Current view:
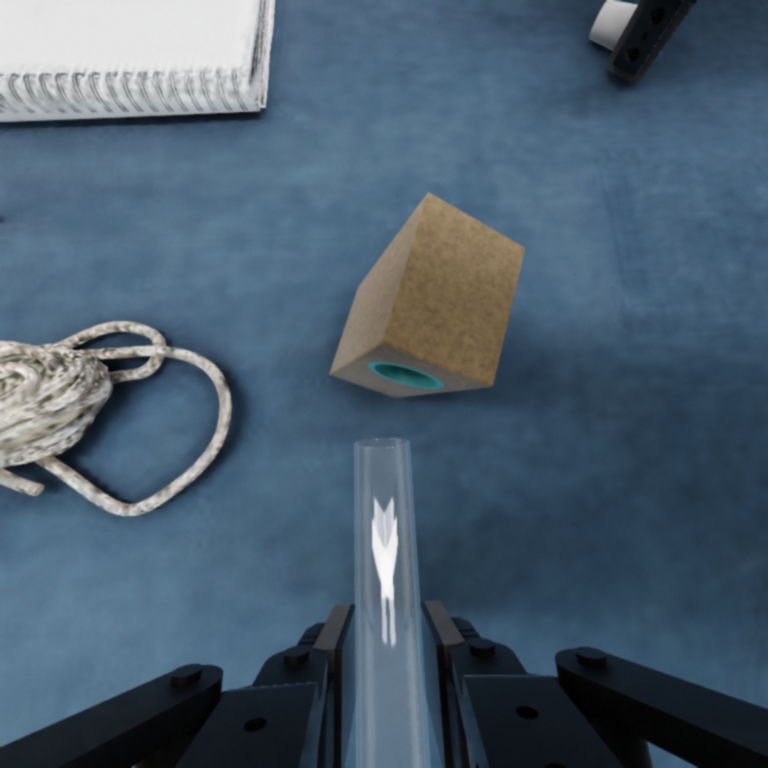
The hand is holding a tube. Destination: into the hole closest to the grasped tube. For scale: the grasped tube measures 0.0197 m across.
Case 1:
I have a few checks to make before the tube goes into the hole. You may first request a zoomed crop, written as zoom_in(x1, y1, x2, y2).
zoom_in(180, 340, 560, 720)
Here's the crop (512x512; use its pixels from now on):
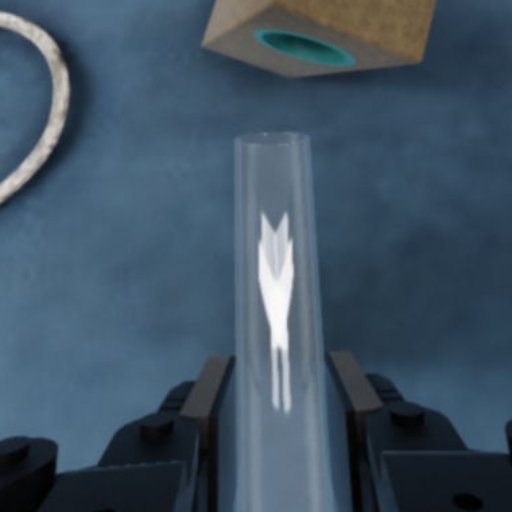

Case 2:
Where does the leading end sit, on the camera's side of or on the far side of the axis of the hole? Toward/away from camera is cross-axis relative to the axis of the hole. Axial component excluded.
Far side

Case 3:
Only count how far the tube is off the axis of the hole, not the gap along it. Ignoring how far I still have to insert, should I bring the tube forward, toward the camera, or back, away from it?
I should bring it forward.
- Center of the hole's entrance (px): (303, 49)

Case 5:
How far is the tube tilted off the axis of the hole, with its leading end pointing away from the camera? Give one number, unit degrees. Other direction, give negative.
10

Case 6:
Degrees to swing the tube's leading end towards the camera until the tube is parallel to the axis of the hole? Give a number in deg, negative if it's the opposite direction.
10
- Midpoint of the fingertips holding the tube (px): (281, 418)
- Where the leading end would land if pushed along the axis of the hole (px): (295, 58)
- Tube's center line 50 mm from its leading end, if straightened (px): (213, 339)
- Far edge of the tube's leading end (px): (272, 144)
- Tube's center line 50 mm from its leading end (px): (279, 361)
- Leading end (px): (272, 138)
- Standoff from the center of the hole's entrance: 22.4 mm

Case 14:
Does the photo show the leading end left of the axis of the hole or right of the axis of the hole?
Left

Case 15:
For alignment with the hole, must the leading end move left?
No
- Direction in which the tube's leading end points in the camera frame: [-0.04, -0.94, 0.34]
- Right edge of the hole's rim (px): (346, 61)

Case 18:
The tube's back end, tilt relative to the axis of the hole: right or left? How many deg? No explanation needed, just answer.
Right, 18°
